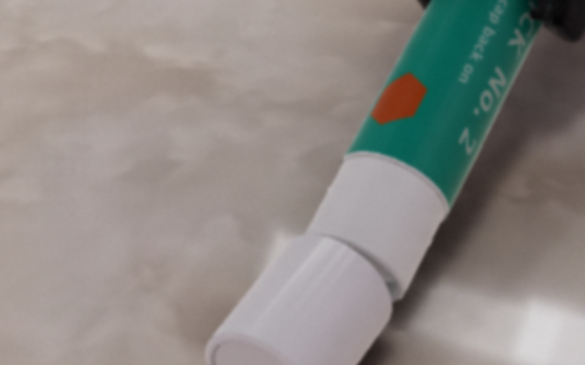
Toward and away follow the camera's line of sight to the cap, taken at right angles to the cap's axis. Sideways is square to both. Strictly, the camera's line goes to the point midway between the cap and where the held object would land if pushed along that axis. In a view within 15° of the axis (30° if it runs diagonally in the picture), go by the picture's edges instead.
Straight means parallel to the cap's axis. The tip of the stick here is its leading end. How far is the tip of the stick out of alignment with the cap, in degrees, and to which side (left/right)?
8 degrees, right
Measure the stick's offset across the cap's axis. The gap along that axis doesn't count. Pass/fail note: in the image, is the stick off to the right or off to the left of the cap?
Off to the right
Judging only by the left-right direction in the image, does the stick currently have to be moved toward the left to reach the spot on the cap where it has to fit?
Yes
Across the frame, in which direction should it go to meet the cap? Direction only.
left
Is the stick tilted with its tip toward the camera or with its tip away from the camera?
It's tilted 13° with its tip away from the camera.
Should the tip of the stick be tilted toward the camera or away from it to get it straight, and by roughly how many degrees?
Toward the camera, 13°
